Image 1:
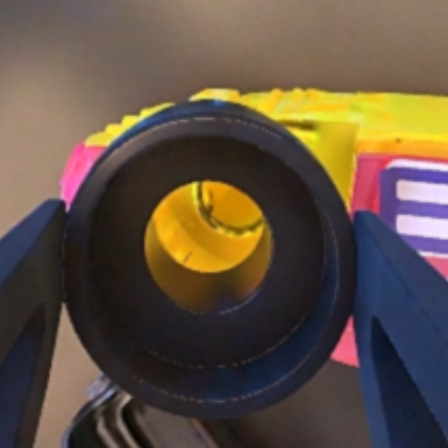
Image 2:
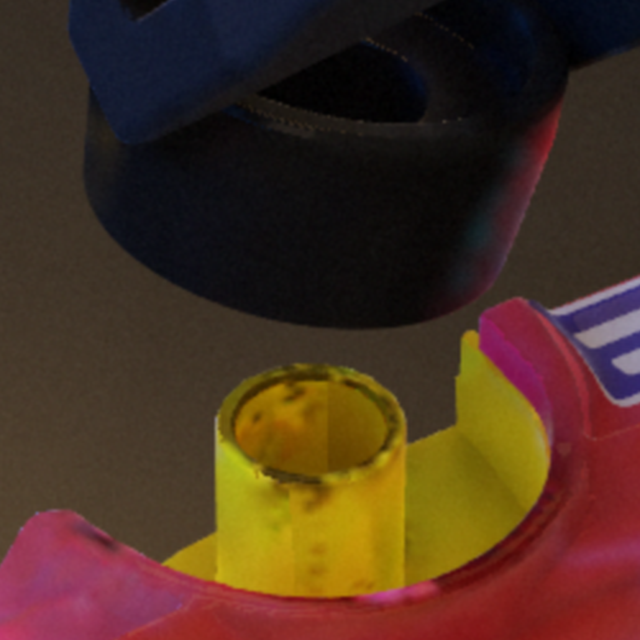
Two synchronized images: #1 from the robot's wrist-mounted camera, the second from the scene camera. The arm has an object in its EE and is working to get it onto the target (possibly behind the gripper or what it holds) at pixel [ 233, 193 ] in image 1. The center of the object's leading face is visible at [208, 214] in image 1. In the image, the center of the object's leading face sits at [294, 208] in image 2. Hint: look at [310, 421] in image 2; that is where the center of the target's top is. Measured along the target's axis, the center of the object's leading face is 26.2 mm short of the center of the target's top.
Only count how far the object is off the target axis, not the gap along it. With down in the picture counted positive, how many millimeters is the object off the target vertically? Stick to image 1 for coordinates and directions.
-3.3 mm
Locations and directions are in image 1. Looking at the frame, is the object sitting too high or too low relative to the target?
Too high
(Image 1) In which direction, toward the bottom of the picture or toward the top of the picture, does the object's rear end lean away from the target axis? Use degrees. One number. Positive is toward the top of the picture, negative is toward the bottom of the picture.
-1
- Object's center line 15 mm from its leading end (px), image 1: [207, 245]
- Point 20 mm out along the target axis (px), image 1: [214, 221]
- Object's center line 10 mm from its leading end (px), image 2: [314, 125]
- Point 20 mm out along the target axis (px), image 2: [310, 273]
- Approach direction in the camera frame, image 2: [0.05, 0.76, 0.65]
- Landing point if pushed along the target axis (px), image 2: [294, 404]
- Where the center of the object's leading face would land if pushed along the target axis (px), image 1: [234, 179]
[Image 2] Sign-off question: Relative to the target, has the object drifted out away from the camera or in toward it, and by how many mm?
Out away from the camera, 2.8 mm
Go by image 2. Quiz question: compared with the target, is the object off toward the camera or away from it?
Away from it
